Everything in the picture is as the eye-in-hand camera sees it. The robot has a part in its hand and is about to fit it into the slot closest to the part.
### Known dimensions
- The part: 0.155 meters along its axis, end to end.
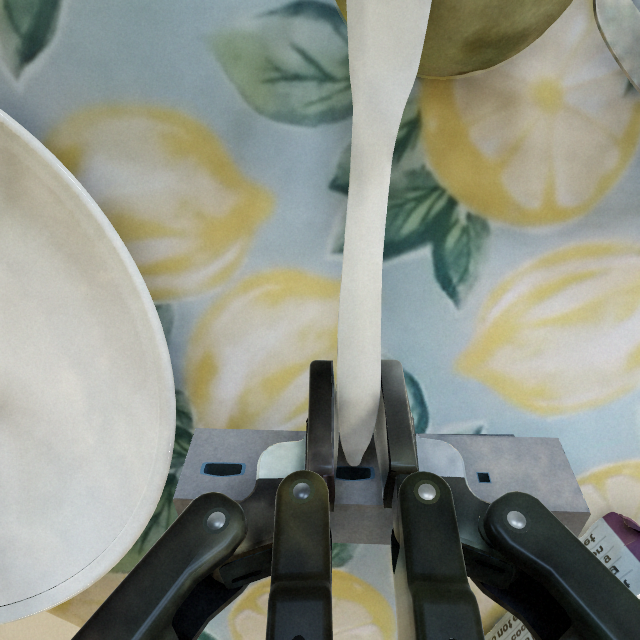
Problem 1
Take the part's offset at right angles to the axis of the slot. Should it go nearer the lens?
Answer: Yes
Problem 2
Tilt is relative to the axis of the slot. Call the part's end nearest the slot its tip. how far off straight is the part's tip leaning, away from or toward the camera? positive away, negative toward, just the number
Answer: -5°
